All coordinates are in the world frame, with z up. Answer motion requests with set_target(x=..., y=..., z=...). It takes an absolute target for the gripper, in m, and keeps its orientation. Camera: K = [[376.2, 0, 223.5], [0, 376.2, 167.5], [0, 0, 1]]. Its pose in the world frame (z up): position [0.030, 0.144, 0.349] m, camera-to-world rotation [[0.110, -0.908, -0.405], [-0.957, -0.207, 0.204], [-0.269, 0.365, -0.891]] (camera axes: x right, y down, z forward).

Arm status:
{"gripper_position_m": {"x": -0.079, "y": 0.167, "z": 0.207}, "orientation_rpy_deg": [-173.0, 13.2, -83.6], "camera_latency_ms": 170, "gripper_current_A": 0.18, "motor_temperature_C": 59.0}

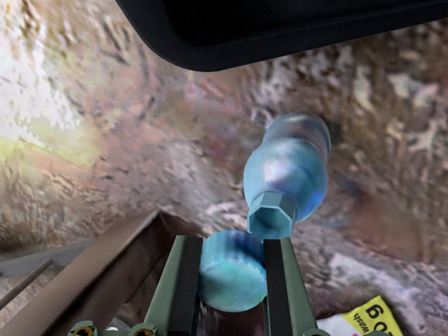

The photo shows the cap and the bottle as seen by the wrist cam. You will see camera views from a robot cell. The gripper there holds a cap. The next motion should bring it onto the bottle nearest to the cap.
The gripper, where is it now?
{"x": -0.079, "y": 0.167, "z": 0.207}

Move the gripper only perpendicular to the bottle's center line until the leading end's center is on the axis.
set_target(x=-0.082, y=0.156, z=0.207)

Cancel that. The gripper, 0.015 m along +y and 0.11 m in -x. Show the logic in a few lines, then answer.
Now at {"x": -0.079, "y": 0.167, "z": 0.207}
Move by {"x": -0.110, "y": 0.015, "z": 0.000}
x: -0.079 - 0.110 = -0.189
y: 0.167 + 0.015 = 0.182
z: 0.207 + 0.000 = 0.207
=> set_target(x=-0.189, y=0.182, z=0.207)
